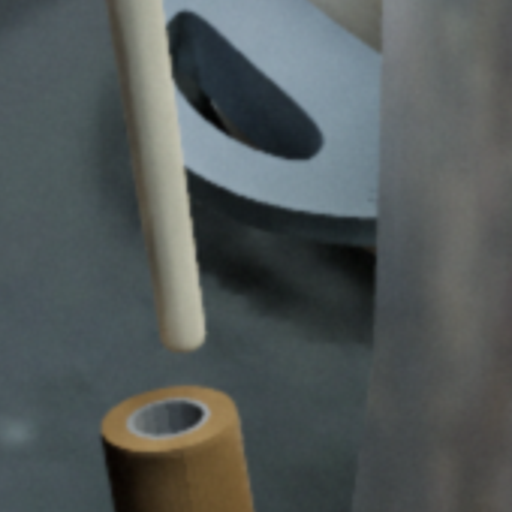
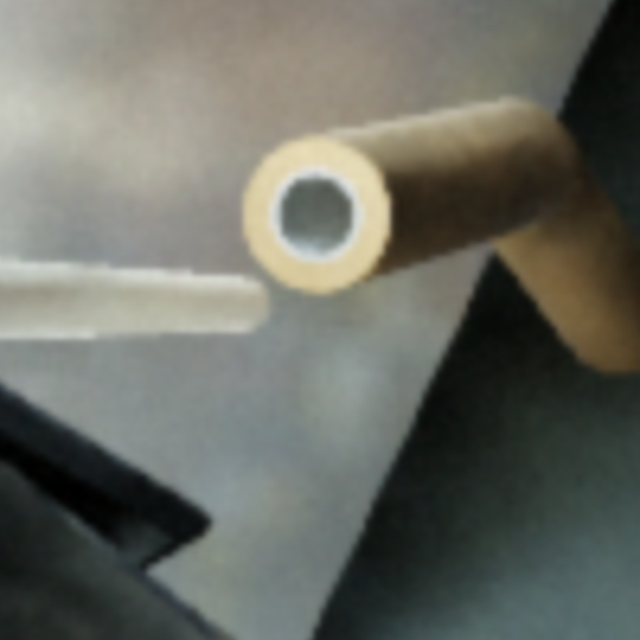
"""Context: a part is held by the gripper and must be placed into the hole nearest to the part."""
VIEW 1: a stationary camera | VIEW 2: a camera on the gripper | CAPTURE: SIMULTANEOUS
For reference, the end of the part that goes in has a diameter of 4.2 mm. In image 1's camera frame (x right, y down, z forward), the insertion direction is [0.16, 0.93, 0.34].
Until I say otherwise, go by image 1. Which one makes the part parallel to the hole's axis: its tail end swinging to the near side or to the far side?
Far side

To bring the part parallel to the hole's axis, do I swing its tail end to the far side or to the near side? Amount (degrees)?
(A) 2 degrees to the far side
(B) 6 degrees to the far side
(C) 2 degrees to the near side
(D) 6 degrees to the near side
B

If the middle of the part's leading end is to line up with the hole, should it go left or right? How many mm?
Left, 2.2 mm

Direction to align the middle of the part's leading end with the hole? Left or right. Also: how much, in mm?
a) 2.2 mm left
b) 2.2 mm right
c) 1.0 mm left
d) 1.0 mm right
a

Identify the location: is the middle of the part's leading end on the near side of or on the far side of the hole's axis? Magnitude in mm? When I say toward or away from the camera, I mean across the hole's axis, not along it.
Far side, 7.0 mm

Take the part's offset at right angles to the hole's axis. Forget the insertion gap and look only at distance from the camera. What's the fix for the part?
Move it toward the camera.

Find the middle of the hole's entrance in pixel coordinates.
(168, 418)

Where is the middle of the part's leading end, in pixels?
(184, 345)

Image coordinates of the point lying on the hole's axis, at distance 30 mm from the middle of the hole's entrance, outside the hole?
(107, 60)

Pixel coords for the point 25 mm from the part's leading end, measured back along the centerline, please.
(143, 67)

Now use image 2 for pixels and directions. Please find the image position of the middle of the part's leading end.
(249, 304)

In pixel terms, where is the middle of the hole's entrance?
(316, 215)

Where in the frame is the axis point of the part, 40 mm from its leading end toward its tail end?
(45, 300)

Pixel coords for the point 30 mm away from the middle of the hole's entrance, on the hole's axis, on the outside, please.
(170, 252)

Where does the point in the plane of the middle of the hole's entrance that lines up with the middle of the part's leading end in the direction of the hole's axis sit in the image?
(260, 301)

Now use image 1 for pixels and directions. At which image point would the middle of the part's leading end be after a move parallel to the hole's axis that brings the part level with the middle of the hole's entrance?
(189, 374)

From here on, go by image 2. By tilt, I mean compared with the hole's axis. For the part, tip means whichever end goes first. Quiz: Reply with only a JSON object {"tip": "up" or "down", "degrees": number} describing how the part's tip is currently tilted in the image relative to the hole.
{"tip": "down", "degrees": 6}
